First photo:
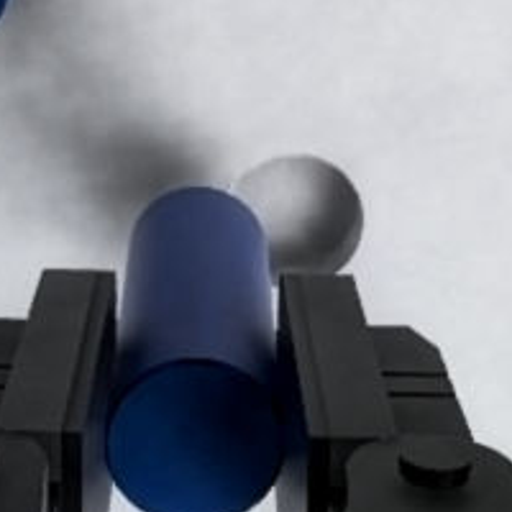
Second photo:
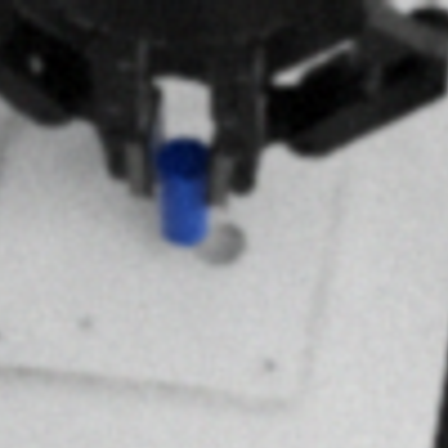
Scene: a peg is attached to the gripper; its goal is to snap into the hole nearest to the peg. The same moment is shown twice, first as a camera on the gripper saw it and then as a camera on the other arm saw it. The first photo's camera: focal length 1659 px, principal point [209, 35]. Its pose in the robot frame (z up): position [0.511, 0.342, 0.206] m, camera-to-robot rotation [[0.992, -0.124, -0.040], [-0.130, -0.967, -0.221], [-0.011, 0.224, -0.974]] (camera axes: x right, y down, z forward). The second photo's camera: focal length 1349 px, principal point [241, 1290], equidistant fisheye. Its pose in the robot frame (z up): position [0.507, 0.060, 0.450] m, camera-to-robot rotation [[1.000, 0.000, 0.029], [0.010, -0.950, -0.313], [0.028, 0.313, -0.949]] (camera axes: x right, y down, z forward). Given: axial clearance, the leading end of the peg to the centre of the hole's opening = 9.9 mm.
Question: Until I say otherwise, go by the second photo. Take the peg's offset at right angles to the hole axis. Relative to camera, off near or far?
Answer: Far
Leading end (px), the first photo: [197, 251]
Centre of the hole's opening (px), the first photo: [291, 221]
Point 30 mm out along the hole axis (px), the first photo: [302, 317]
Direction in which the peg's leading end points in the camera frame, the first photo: [0.00, -0.22, 0.98]
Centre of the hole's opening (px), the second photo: [218, 242]
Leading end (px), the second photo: [184, 226]
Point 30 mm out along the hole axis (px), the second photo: [219, 203]
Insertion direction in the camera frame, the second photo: [-0.03, -0.31, 0.95]
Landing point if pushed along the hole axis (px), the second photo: [184, 239]
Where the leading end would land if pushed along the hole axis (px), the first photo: [199, 222]
